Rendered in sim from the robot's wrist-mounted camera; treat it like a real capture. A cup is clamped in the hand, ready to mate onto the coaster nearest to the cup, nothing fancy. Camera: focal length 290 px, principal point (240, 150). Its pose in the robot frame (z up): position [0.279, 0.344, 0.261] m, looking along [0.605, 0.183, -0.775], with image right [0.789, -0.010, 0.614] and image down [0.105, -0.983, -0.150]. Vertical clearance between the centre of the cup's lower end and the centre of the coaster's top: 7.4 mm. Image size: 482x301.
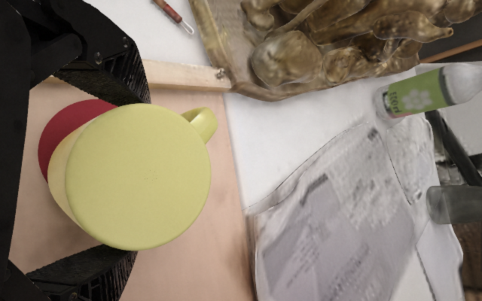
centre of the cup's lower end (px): (106, 172)
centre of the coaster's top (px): (105, 153)
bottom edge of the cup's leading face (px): (100, 222)
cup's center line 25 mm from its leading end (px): (114, 173)
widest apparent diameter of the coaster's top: 122 px
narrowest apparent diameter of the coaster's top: 110 px
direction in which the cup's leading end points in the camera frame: [-0.62, 0.03, 0.79]
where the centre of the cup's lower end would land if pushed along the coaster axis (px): (104, 173)
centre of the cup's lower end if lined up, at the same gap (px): (107, 151)

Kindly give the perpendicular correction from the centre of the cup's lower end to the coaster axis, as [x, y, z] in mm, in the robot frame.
[-0.1, 16.9, 0.0]

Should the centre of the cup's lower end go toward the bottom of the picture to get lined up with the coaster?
no

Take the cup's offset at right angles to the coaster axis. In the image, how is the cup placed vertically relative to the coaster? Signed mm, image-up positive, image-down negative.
-16.9 mm

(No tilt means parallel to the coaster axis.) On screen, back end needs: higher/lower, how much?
Higher, 7°

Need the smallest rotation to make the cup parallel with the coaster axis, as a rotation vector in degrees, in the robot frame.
[-7, 0, 0]

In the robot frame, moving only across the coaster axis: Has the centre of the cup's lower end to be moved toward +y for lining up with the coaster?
yes
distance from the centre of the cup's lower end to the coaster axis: 16.9 mm
